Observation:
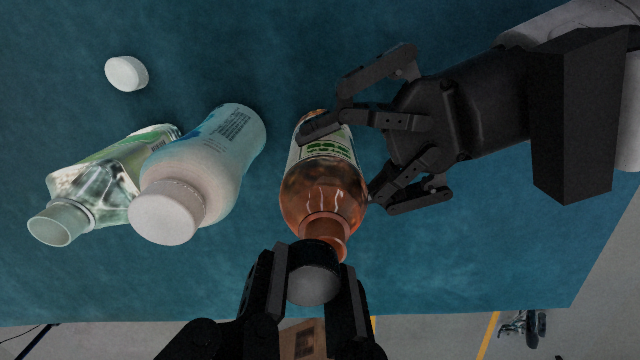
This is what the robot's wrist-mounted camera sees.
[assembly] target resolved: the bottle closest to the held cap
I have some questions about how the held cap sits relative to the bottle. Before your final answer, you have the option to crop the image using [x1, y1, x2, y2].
[230, 200, 360, 330]
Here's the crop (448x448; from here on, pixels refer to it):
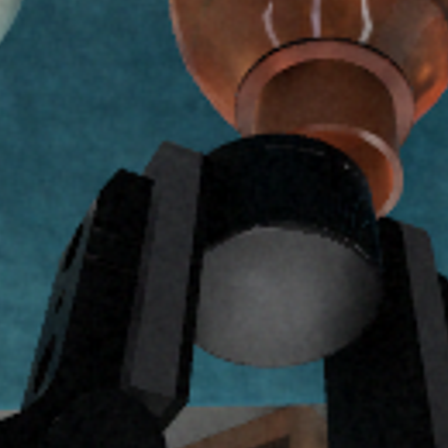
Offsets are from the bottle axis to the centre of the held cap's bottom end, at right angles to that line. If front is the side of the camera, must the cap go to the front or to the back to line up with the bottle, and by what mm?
To the back, 3 mm.
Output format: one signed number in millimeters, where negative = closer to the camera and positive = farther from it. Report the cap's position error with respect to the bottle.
-3
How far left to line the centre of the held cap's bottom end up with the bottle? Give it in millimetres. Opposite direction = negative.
-8
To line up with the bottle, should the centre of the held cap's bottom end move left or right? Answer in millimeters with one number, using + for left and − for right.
-8
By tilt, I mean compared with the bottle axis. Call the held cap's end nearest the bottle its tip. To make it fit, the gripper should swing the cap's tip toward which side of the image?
Right
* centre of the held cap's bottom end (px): (274, 207)
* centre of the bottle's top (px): (326, 182)
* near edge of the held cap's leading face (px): (273, 131)
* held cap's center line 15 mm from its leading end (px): (277, 289)
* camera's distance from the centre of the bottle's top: 15.0 cm
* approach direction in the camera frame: [0.00, -0.49, 0.87]
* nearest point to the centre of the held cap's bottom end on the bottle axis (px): (326, 222)
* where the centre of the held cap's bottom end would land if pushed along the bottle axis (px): (276, 166)
